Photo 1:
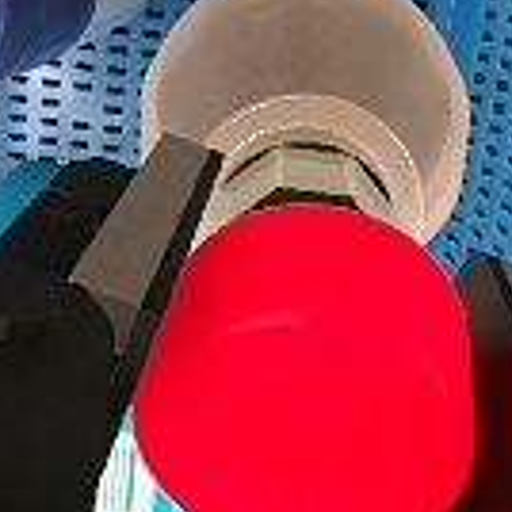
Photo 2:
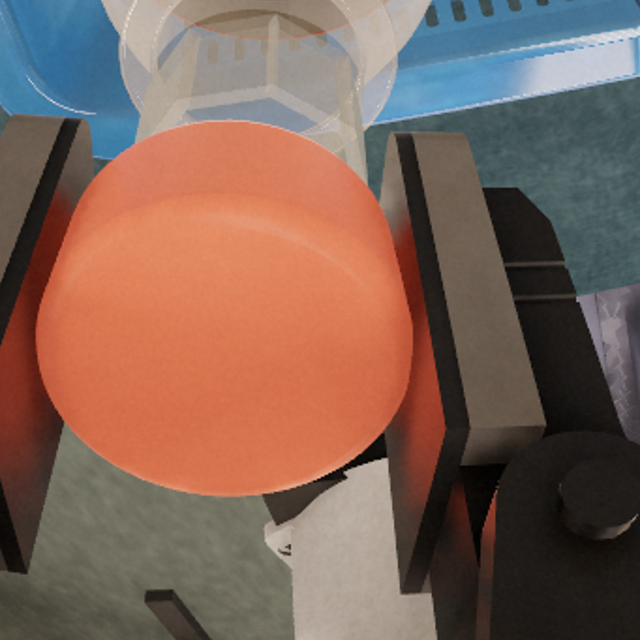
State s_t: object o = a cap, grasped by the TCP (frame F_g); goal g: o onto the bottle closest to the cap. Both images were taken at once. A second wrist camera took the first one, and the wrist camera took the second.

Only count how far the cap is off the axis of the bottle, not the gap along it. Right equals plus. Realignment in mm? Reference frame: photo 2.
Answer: 1.5 mm

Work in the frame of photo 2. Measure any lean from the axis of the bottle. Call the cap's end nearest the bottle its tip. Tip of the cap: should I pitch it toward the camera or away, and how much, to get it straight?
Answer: Toward, 14°

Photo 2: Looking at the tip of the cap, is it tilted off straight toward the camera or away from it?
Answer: Away
